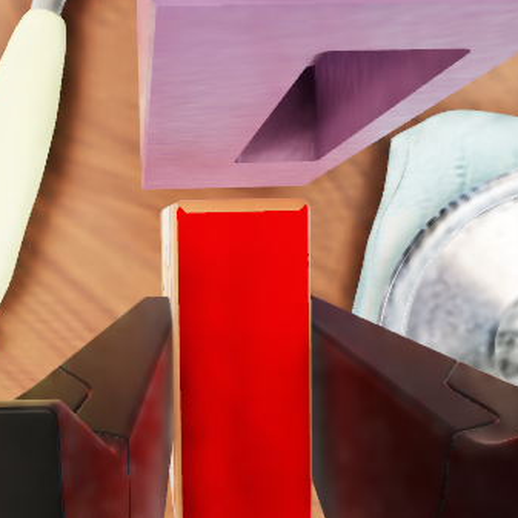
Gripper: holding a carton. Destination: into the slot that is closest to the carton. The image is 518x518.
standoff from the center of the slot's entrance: 1.28 cm

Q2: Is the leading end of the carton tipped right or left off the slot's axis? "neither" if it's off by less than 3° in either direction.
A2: neither
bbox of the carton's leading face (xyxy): [160, 197, 312, 208]
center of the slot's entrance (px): [317, 123]
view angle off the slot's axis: 77°
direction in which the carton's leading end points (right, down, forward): [-0.02, -1.00, -0.05]
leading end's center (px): [214, 204]
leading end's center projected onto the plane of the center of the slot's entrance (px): [212, 132]

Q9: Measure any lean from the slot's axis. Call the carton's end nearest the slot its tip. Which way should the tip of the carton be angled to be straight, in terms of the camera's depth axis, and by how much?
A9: Away from the camera, 6°

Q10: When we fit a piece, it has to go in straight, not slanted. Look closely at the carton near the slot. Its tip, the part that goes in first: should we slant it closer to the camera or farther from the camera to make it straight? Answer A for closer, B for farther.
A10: B
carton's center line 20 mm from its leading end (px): [216, 318]

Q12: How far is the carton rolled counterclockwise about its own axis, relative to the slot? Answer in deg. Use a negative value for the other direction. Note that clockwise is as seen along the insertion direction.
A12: +1
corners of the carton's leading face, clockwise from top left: [160, 208], [172, 200], [312, 197], [237, 207]

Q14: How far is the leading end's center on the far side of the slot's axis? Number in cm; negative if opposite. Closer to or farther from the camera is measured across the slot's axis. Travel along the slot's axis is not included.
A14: +0.17

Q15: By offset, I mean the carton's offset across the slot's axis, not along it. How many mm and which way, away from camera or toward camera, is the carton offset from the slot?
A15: 1.7 mm away from the camera.
